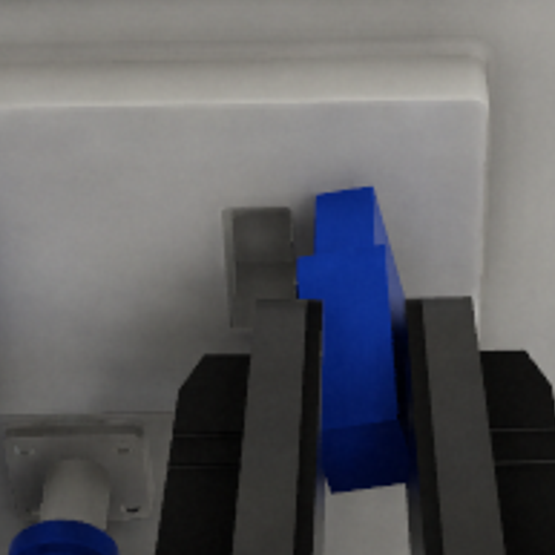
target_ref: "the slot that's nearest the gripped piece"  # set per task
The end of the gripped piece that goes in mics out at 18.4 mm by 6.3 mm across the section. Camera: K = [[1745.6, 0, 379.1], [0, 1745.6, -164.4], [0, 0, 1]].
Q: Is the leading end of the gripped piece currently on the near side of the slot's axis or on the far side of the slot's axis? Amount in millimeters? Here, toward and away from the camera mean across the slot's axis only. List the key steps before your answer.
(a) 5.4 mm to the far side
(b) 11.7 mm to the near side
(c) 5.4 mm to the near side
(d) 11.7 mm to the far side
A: Leading end at (361, 249), slot at (259, 271)
Gap along the axis ≈ 1.8 mm
Pushed straight in, it lands at (361, 237)
Its miss has a component of 34.2 px to the near side
Scale that way ≈ 6.29 px/mm
Offset = 34.2 / 6.29 = 5.4 mm
Final answer: c
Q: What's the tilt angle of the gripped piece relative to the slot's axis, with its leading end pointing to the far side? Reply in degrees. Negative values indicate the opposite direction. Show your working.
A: If it were straight, the gripped piece would be seen about 47° from end-on
It's seen about 47° from end-on
Its rear end leans 47 - 47 = 0°
Final answer: 0
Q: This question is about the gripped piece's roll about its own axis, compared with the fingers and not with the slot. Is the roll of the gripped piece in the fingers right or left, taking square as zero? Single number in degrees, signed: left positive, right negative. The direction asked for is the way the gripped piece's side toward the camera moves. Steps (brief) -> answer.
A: Across its leading end, its midline runs from (333, 253) to (390, 245)
Square in the fingers, that would run from (333, 249) to (390, 249)
So it's rolled about 12° left
Final answer: +12
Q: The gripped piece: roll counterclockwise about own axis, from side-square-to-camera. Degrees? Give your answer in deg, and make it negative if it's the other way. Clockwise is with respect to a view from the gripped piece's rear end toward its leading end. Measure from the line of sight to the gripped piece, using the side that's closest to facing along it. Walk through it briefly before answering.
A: Across its leading end, its midline runs from (333, 253) to (390, 245)
Square to the camera, that would run from (333, 249) to (390, 249)
So it's rolled about 11° counterclockwise
Final answer: +11
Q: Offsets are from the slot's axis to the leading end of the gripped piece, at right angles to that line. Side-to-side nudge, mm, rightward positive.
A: -11.2 mm
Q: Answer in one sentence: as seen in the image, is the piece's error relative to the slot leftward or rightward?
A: Its error is rightward.
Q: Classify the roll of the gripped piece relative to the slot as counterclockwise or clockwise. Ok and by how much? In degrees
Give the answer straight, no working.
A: 11° counterclockwise
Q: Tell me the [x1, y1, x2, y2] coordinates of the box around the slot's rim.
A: [221, 208, 296, 330]
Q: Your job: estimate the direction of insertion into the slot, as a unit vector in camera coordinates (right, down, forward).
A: [-0.03, -0.56, 0.83]
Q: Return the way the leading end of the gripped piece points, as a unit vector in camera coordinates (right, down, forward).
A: [-0.02, -0.55, 0.83]
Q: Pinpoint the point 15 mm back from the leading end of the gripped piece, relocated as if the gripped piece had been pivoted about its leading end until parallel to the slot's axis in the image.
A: (364, 360)
